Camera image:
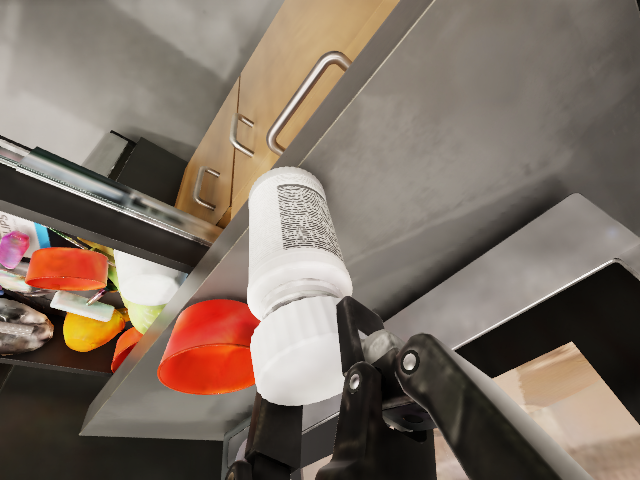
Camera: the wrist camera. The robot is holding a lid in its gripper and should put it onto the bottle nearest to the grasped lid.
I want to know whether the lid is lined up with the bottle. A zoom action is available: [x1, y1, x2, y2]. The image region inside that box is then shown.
[220, 240, 400, 420]
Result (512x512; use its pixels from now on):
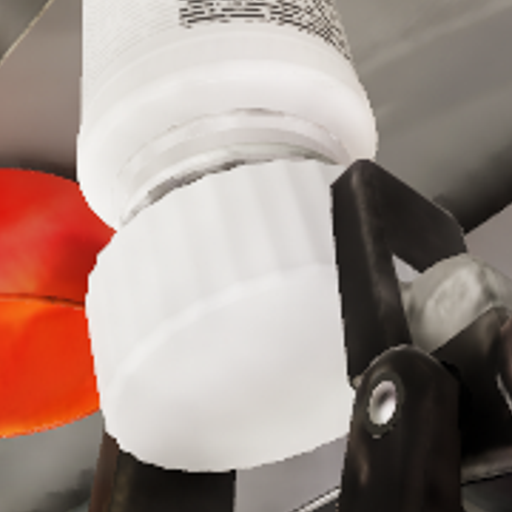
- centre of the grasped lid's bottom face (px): (248, 271)
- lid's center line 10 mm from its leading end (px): (264, 325)
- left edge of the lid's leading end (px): (88, 315)
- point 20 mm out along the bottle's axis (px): (257, 355)
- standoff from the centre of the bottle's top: 6.0 mm
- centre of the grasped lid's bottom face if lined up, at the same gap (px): (245, 270)
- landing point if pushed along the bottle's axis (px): (244, 238)
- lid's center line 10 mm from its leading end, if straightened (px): (257, 330)

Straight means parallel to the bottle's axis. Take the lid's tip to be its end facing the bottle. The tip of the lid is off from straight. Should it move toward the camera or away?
toward

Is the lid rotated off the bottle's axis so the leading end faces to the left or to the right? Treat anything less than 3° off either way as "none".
left

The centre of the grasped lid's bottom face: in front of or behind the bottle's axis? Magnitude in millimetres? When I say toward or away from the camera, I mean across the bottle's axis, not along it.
0.4 mm behind
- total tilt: 8°
